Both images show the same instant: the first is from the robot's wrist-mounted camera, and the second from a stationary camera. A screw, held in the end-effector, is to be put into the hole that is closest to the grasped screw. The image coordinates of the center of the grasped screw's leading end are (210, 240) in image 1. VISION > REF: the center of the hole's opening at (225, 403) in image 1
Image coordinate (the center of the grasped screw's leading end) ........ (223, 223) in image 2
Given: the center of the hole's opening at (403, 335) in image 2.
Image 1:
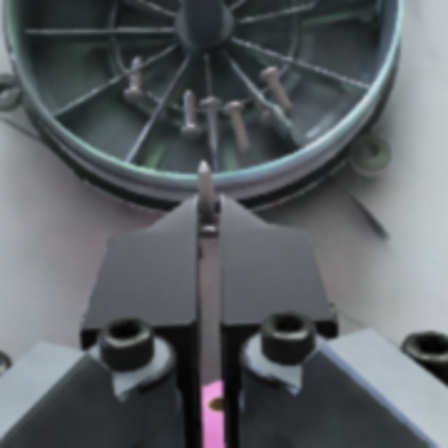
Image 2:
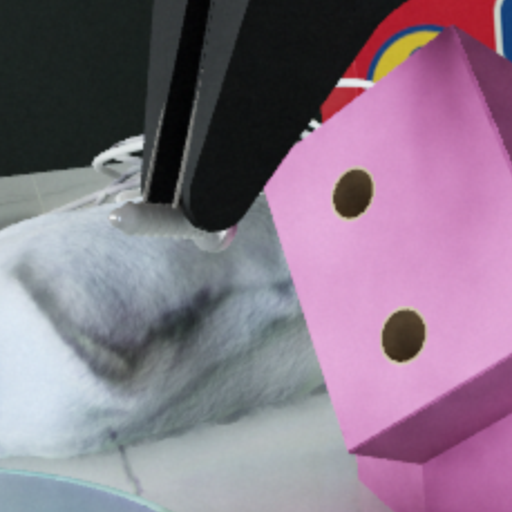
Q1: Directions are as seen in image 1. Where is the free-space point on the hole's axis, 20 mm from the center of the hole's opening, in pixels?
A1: (216, 305)
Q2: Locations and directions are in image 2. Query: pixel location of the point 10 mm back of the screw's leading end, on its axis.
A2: (151, 220)
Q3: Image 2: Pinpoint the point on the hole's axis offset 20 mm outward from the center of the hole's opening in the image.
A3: (301, 306)
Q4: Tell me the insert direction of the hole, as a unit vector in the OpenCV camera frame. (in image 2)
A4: [0.61, 0.16, 0.78]
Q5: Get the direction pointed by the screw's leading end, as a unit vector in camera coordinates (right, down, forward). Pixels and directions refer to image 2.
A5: [0.62, -0.03, 0.78]
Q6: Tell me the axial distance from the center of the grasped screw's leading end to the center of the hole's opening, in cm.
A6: 3.45 cm
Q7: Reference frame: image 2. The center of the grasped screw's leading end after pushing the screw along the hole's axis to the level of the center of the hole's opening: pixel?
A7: (412, 288)
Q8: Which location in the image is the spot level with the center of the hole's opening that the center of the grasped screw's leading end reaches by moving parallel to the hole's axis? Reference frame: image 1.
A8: (225, 418)
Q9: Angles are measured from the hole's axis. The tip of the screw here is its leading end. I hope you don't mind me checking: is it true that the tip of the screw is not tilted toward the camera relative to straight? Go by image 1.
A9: No
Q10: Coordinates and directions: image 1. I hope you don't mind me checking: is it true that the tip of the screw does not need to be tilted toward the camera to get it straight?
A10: Yes
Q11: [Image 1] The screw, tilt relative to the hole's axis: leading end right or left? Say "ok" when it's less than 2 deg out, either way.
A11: ok
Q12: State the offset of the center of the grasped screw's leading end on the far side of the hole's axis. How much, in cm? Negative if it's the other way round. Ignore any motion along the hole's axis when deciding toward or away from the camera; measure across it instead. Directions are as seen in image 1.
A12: -0.62
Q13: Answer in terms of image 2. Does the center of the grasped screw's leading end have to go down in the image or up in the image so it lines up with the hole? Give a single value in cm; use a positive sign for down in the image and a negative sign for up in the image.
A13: 0.61
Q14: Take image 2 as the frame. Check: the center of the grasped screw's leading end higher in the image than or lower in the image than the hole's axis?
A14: Higher
